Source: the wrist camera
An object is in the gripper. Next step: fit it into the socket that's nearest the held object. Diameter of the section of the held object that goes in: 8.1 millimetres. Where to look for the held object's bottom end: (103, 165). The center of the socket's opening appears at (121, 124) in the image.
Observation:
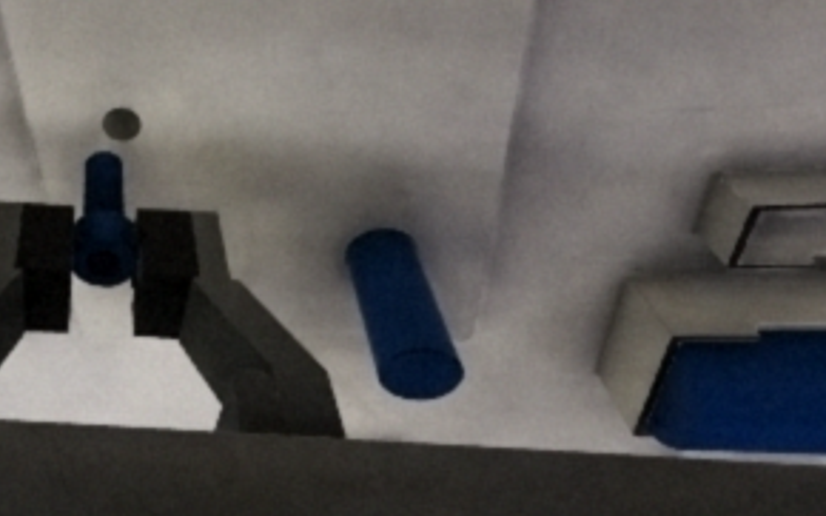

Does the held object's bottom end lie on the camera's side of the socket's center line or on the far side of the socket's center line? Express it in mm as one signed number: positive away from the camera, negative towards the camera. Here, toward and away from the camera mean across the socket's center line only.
0
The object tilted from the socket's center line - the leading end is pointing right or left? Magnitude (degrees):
7° left
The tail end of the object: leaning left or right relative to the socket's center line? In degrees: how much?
7° right
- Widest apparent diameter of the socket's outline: 38 px
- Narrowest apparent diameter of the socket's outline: 32 px
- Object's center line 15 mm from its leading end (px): (103, 214)
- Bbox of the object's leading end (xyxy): [84, 151, 122, 179]
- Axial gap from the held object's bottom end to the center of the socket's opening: 16 mm
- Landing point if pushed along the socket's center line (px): (111, 124)
